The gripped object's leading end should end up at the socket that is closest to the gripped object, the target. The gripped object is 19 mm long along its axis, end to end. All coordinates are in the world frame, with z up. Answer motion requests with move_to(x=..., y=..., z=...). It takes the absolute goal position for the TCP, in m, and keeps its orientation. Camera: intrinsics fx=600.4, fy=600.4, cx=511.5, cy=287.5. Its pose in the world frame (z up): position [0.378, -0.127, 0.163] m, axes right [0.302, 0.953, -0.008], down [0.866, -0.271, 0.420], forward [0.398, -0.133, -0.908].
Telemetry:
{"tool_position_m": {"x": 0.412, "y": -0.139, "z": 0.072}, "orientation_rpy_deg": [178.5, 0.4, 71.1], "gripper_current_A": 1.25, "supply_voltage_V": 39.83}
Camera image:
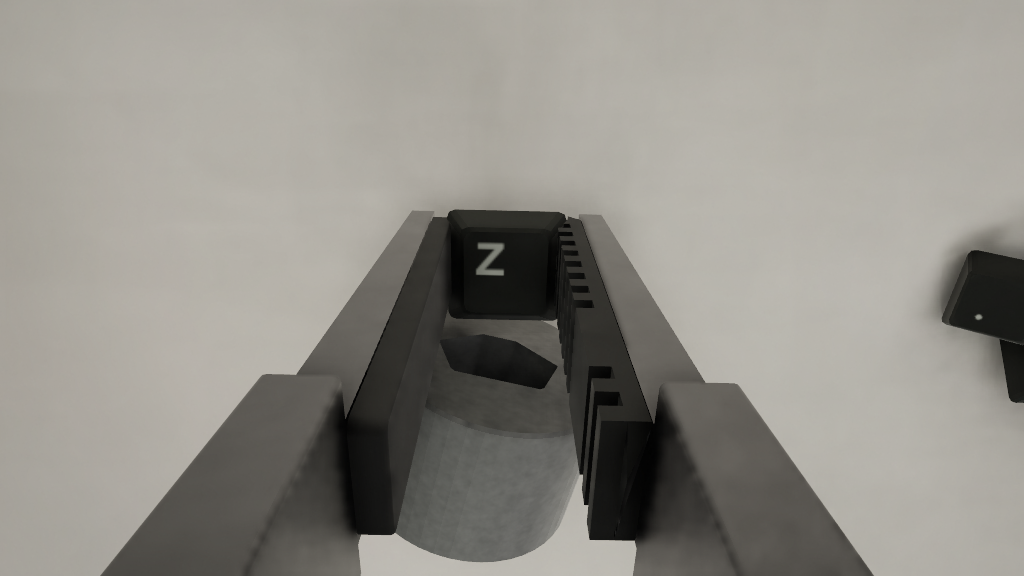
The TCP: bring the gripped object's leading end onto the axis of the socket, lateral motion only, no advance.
move_to(x=0.412, y=-0.139, z=0.078)
